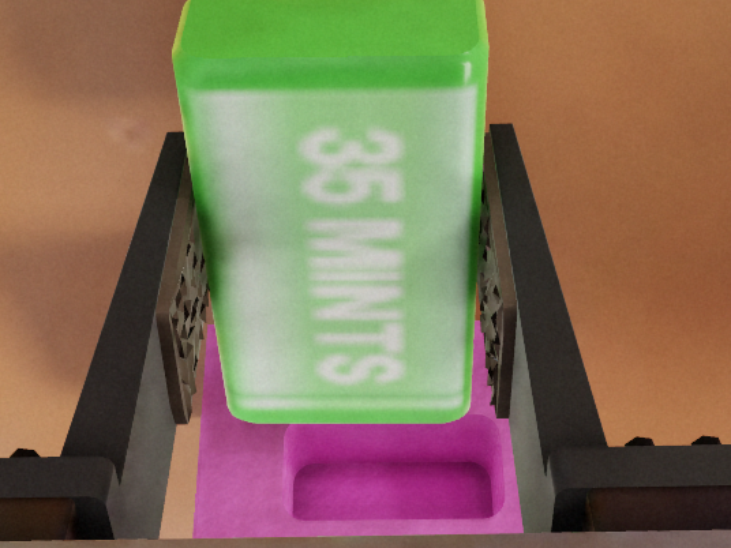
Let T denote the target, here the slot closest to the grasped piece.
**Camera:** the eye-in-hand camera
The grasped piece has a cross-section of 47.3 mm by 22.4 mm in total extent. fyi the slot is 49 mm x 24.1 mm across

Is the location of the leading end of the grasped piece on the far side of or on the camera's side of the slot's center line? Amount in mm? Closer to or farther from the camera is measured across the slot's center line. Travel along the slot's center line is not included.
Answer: far side, 4.5 mm
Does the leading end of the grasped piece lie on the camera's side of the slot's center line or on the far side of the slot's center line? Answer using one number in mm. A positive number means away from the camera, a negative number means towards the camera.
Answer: 4.5
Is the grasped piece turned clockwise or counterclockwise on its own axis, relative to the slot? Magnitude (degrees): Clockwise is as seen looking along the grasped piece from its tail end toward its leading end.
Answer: clockwise, 1°
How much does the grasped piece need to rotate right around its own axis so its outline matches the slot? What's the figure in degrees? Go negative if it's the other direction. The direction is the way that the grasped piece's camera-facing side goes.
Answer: 1
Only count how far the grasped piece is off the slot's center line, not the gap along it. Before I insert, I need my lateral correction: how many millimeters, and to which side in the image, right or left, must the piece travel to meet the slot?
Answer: 8.4 mm, right
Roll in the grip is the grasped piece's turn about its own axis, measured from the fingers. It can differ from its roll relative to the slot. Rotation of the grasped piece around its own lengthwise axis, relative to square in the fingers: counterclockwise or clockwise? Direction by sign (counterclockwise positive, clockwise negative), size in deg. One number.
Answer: -2
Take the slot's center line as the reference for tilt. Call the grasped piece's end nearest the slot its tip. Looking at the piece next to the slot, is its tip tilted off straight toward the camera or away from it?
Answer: Its tip is tilted off toward the camera.
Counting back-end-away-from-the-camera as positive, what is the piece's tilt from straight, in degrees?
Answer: 16 degrees
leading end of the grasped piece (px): x=349, y=381
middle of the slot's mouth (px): x=392, y=466
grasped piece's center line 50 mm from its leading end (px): x=339, y=190
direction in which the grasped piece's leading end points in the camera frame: [0.03, 0.76, 0.65]
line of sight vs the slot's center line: 20°
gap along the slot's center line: 36.5 mm
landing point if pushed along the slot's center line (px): x=354, y=448
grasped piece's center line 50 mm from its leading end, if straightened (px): x=340, y=255
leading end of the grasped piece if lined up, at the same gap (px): x=392, y=401
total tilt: 16°
